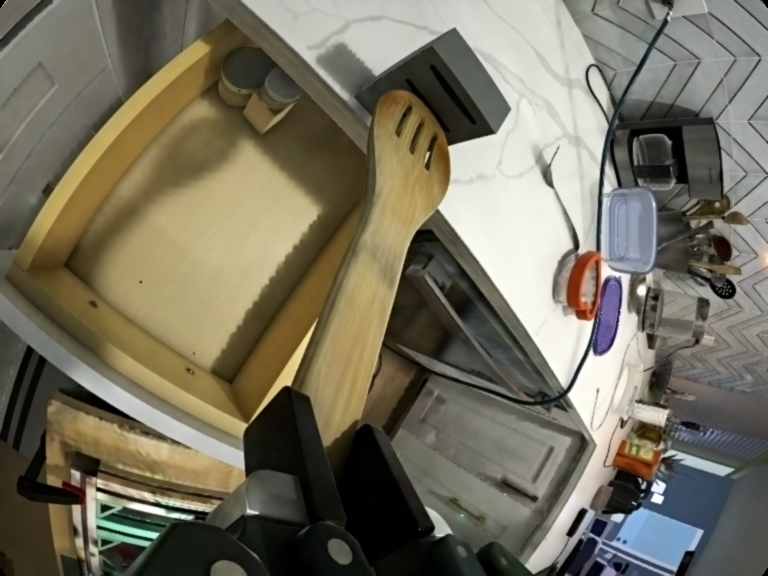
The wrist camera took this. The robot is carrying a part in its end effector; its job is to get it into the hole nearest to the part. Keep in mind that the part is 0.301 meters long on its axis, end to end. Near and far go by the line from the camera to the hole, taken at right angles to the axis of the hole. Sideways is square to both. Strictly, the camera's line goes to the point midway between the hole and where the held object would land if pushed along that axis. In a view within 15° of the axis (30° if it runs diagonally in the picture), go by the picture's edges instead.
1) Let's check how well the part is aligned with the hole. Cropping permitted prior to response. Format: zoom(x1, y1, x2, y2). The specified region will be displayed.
zoom(250, 10, 550, 310)
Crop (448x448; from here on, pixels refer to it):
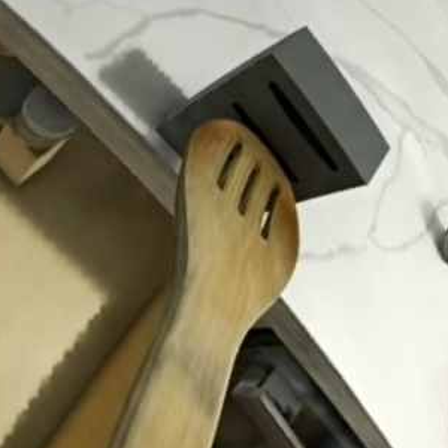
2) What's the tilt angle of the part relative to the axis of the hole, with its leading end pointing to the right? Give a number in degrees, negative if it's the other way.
-8
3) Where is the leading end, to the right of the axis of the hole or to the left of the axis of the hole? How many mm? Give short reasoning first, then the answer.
Leading end at [265, 148], hole at [265, 144]
Gap along the axis ≈ 1.5 mm
Pushed straight in, it lands at [267, 146]
Its miss has a component of 3.2 px to the right
Scale that way ≈ 2.28 px/mm
Offset = 3.2 / 2.28 = 1.4 mm
Answer: 1.4 mm right
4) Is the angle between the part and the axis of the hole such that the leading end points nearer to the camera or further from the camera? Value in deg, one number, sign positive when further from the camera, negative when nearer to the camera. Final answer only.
23
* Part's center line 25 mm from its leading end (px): [256, 172]
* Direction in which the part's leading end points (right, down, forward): [0.24, -0.80, 0.54]
